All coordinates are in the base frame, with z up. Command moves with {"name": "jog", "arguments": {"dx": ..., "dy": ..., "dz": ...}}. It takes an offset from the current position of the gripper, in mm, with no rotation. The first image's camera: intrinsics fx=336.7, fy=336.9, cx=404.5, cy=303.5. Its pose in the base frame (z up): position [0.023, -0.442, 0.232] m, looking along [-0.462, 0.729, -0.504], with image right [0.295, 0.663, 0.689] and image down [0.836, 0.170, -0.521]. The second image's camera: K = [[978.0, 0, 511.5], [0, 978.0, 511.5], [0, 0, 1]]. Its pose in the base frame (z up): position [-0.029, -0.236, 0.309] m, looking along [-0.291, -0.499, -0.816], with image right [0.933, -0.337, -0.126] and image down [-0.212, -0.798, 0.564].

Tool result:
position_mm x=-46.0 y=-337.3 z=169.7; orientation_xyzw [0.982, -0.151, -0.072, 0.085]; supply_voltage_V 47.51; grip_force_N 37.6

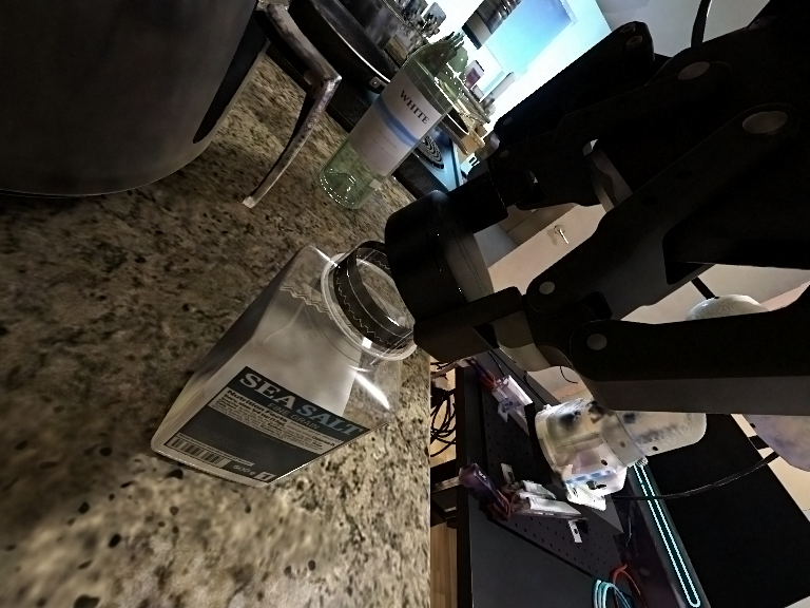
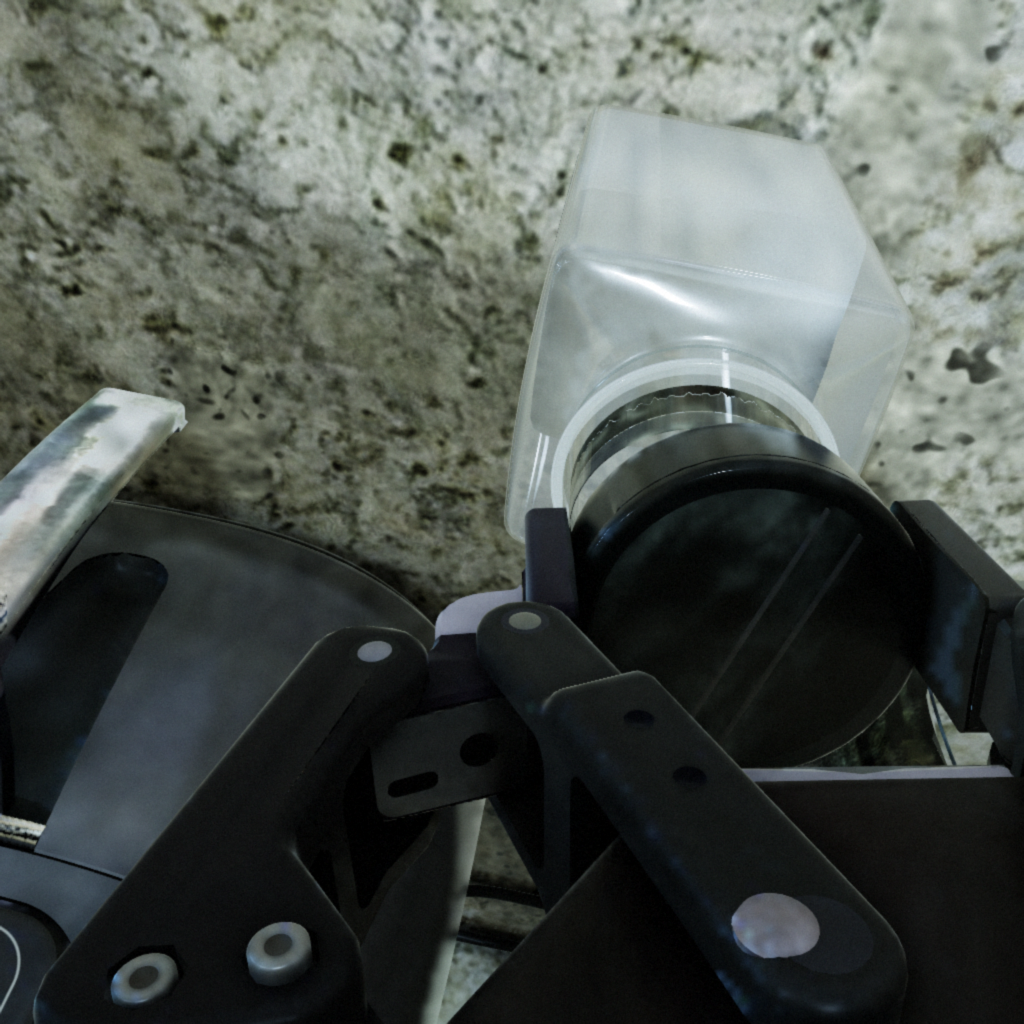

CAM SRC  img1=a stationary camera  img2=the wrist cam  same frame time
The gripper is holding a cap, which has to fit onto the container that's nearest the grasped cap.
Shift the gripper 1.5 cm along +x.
{"name": "jog", "arguments": {"dx": 15.0, "dy": 0.0, "dz": 0.0}}
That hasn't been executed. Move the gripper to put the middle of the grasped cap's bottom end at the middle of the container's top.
{"name": "jog", "arguments": {"dx": -4.6, "dy": -0.2, "dz": -12.7}}
